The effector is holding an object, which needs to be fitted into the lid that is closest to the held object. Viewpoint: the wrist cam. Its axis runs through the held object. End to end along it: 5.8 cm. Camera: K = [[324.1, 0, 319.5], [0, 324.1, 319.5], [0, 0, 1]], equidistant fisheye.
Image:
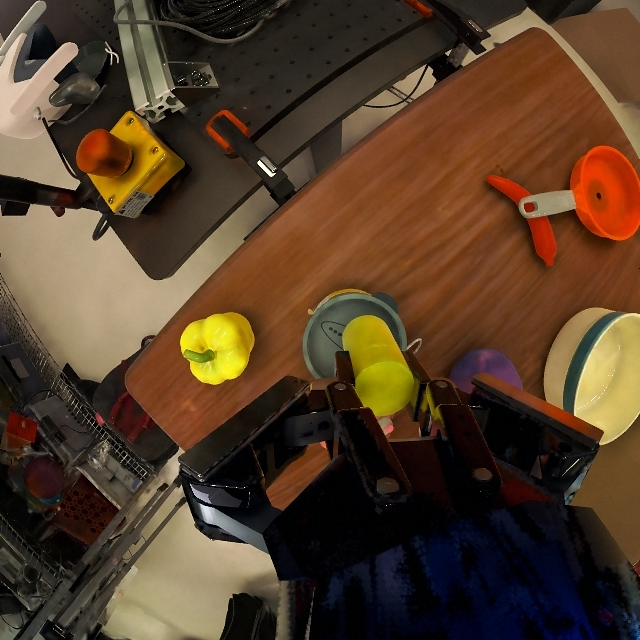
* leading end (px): x=366, y=337
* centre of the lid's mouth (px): x=355, y=346
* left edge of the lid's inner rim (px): x=307, y=346
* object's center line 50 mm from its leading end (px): x=380, y=381
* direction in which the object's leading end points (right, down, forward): [0.00, -0.36, 0.93]
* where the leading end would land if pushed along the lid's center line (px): x=365, y=336
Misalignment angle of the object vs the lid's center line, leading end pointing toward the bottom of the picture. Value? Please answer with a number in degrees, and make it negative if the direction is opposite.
-11
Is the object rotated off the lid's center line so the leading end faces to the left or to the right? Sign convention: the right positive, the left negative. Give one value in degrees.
-2
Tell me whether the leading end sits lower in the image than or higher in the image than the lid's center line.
higher
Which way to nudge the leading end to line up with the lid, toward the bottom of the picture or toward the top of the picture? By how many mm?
down, 6.6 mm
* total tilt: 11 deg
